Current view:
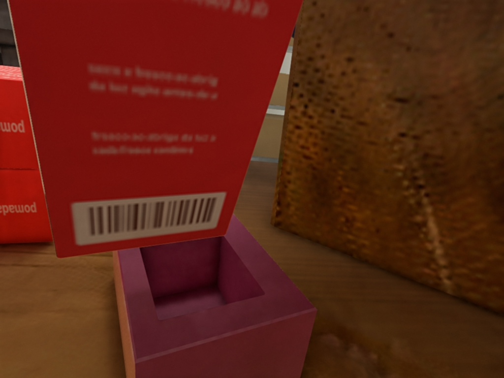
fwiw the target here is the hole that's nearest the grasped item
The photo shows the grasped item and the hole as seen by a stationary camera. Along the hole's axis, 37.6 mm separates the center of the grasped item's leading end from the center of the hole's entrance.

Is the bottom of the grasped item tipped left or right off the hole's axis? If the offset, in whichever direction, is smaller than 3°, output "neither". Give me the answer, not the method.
left
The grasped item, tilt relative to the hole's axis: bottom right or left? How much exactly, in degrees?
left, 5°
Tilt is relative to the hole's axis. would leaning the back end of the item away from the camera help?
yes
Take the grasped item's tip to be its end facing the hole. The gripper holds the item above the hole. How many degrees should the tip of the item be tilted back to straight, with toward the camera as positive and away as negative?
+19°
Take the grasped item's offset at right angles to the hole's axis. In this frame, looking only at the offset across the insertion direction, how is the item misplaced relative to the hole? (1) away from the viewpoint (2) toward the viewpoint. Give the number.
2
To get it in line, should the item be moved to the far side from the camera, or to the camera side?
To the far side from the camera, 17 mm.
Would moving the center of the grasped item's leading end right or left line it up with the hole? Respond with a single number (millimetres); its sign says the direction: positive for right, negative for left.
+17
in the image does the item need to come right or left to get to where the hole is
right
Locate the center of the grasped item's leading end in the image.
x=137, y=183
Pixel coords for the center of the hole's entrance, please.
x=197, y=267
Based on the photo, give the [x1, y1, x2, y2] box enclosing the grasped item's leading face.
[56, 137, 226, 260]
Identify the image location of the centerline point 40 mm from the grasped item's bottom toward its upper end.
x=148, y=2
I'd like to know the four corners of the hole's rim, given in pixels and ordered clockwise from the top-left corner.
x=138, y=244, x=221, y=233, x=266, y=294, x=158, y=320
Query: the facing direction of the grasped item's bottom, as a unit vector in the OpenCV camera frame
[-0.27, 0.74, 0.61]
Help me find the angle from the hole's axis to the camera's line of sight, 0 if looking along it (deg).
54°
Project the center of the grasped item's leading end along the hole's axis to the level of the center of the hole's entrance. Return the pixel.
x=139, y=305
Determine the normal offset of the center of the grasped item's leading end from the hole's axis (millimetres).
24 mm
